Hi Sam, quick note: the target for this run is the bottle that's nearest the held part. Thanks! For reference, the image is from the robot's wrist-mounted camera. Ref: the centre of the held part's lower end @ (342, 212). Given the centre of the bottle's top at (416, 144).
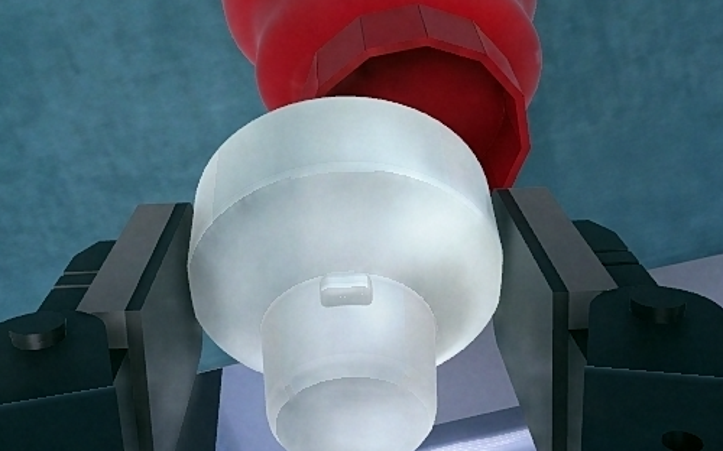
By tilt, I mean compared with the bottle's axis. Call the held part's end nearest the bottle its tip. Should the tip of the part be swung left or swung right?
It should be swung left.

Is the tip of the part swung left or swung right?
It's swung right.

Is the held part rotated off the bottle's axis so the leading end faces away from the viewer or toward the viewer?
toward

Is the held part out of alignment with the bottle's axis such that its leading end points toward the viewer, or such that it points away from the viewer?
toward

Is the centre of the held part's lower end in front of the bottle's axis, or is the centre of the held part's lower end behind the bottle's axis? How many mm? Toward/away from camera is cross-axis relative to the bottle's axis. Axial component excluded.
behind, 0.5 mm

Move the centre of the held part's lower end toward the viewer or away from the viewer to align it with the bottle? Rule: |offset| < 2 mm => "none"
none

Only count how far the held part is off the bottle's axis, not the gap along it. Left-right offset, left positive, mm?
12.3 mm

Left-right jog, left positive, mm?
-12.3 mm
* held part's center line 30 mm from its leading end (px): (350, 386)
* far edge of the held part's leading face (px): (361, 310)
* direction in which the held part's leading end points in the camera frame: [-0.02, -0.60, 0.80]
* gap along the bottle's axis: 15.1 mm
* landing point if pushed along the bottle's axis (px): (337, 158)
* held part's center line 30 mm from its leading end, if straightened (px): (354, 355)
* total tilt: 10°
